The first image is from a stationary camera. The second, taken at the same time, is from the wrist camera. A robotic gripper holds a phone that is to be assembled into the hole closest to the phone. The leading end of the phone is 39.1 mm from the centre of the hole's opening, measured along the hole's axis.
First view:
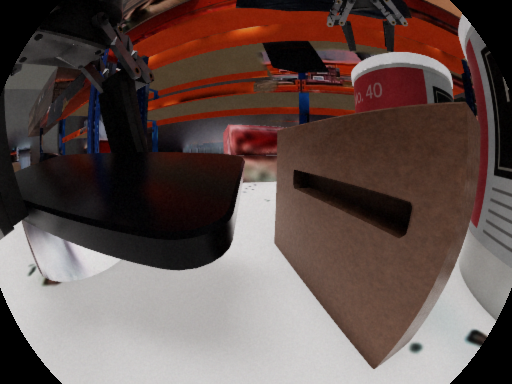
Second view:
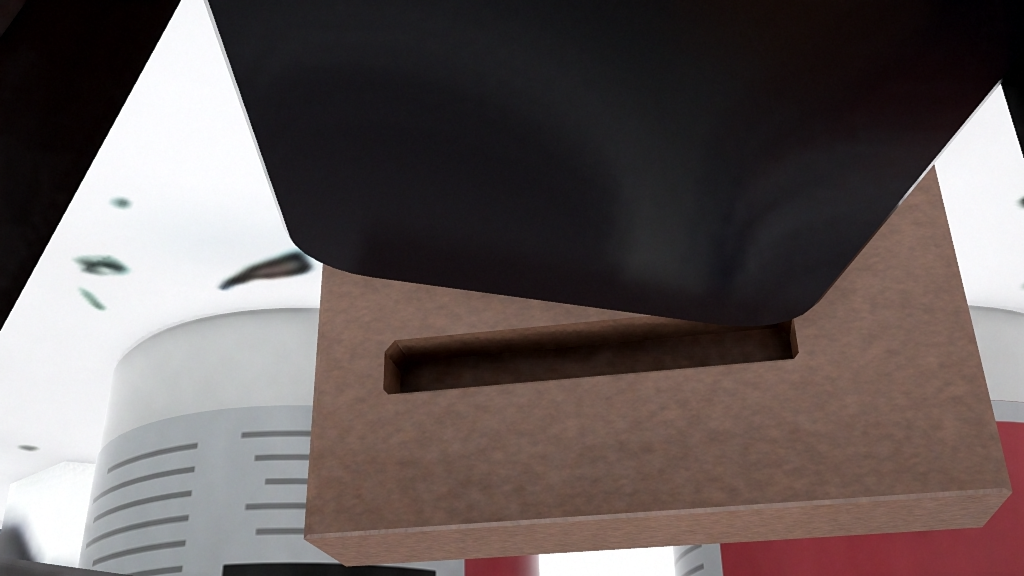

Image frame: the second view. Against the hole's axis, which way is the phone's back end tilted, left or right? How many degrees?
12 degrees right
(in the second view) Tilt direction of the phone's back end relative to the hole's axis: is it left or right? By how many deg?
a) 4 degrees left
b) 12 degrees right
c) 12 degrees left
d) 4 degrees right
b
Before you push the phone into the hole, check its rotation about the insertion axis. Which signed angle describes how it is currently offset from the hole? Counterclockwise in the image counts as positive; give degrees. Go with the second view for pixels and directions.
-9°
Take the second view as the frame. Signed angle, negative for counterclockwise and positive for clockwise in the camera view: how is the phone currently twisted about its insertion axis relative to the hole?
9°
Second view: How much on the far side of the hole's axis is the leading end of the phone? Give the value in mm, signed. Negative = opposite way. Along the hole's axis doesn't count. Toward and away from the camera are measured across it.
-3.5
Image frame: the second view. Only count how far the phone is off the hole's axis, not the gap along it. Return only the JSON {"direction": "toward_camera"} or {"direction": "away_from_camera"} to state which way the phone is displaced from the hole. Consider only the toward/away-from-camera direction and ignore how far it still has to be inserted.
{"direction": "toward_camera"}
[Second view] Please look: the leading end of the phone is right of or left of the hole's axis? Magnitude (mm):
2.0 mm left
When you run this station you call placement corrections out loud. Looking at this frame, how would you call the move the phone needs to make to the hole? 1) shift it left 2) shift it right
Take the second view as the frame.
2
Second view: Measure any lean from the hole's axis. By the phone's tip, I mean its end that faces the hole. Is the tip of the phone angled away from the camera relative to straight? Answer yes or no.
yes
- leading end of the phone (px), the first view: (241, 187)
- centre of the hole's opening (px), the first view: (331, 192)
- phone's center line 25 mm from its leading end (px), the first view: (173, 182)
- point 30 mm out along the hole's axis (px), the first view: (265, 196)
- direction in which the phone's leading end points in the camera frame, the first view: [1.00, 0.07, 0.03]
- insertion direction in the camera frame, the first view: [0.97, -0.05, 0.24]
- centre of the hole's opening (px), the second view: (583, 349)
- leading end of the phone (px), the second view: (545, 275)
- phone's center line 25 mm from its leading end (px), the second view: (560, 200)
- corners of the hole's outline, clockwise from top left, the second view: (385, 341), (791, 302), (799, 358), (382, 395)
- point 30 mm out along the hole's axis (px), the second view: (560, 278)
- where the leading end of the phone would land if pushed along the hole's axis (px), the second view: (578, 369)
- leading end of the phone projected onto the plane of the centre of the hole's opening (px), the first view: (334, 183)
